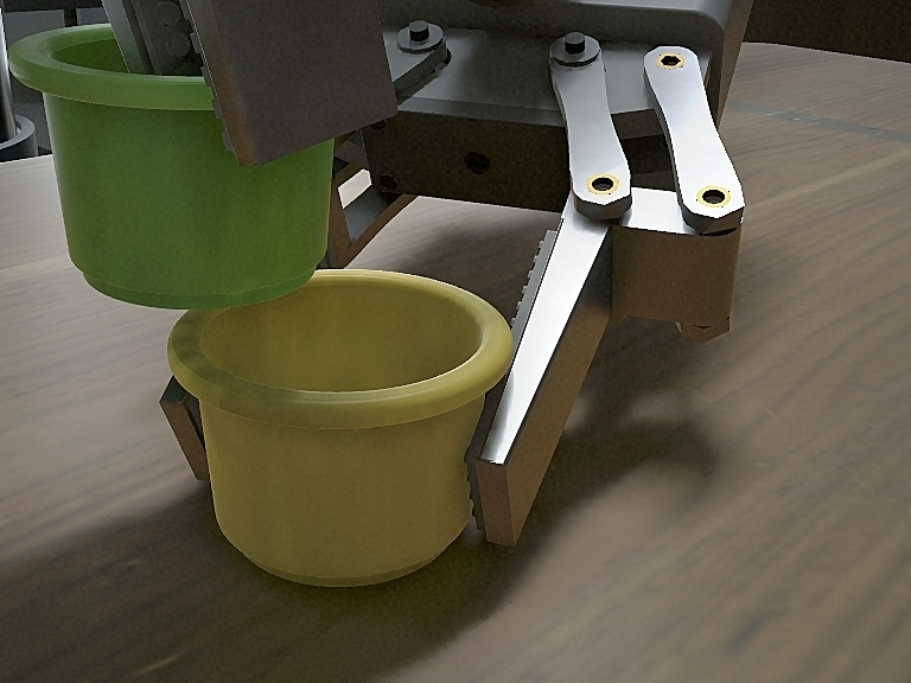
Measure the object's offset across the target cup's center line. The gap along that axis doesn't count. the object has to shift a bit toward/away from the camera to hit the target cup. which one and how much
toward, 7.0 mm
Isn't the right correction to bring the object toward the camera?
Yes
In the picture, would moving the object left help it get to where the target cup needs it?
No
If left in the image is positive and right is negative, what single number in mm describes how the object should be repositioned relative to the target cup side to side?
-21.8 mm
